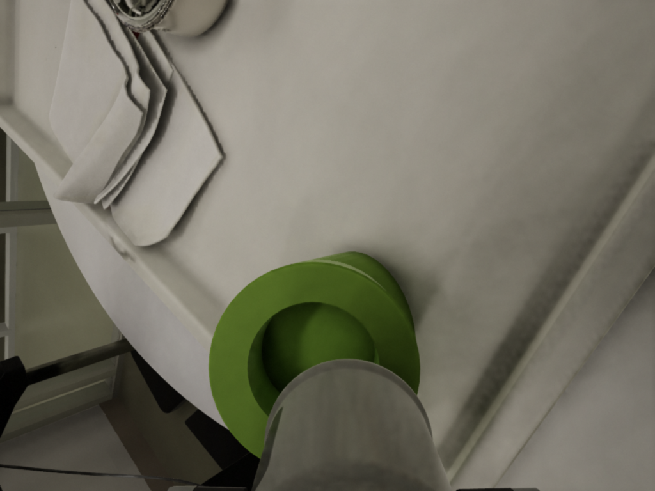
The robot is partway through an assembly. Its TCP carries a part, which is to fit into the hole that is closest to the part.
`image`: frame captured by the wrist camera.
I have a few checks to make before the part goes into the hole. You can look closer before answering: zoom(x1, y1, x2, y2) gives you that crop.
zoom(140, 111, 520, 491)
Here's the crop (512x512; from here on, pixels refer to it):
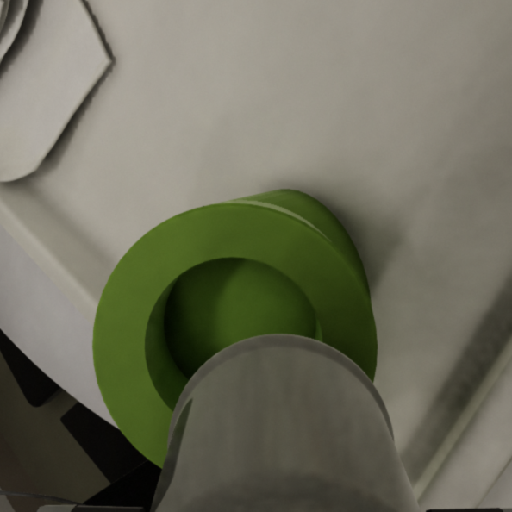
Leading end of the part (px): (280, 444)
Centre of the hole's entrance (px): (233, 346)
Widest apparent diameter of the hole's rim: 180 px
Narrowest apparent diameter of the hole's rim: 176 px
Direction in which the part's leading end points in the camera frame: [0.03, 0.02, 1.00]
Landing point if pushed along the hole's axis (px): (279, 391)

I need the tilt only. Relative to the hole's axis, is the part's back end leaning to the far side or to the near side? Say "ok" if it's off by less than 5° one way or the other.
ok

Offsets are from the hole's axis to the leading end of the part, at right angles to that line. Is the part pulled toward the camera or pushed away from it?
pushed

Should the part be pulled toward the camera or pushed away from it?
pulled
